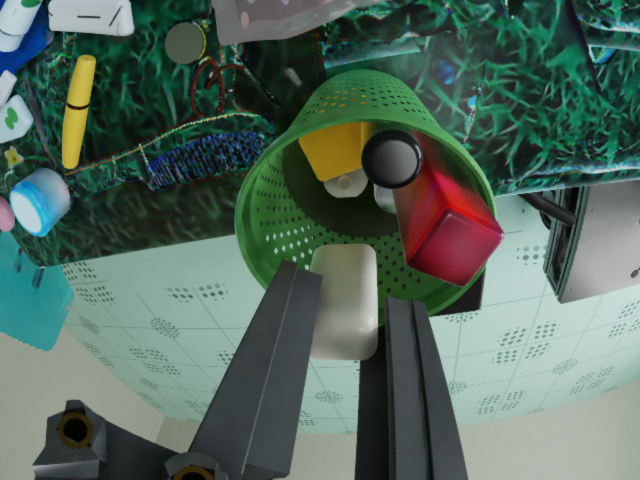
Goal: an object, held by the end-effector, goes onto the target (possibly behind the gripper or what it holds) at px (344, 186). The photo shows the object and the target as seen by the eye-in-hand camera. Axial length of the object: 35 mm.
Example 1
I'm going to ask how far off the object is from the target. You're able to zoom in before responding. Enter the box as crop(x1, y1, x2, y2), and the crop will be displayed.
crop(220, 140, 470, 390)
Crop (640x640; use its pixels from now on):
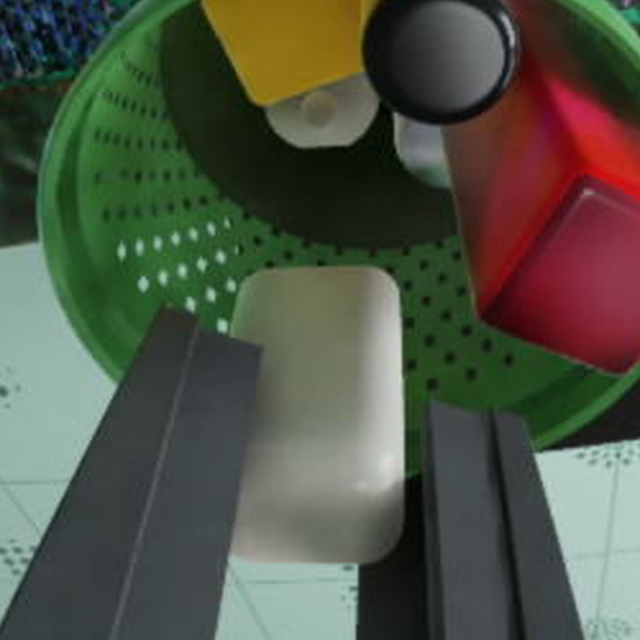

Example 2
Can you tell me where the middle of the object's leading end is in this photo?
(321, 327)

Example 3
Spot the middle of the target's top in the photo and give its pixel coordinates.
(318, 119)

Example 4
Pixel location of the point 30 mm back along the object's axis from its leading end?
(306, 494)

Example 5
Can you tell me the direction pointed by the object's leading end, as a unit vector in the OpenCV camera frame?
[0.11, -0.55, 0.83]

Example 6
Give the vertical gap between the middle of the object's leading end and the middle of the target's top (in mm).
48.4 mm

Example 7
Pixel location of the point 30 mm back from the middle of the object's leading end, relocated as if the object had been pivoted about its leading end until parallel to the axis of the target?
(305, 506)

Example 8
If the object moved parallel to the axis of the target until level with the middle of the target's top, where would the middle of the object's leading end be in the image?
(334, 147)

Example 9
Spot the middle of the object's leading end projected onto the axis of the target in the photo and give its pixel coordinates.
(299, 294)

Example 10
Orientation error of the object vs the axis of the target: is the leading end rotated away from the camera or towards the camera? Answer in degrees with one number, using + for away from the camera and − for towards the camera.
4

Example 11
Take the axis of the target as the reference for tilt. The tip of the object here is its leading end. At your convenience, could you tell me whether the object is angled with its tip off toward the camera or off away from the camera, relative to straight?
Away

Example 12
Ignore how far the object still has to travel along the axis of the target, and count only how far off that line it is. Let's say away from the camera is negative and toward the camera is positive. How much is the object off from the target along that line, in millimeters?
-5.5 mm

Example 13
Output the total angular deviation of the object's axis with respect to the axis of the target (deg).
5 deg
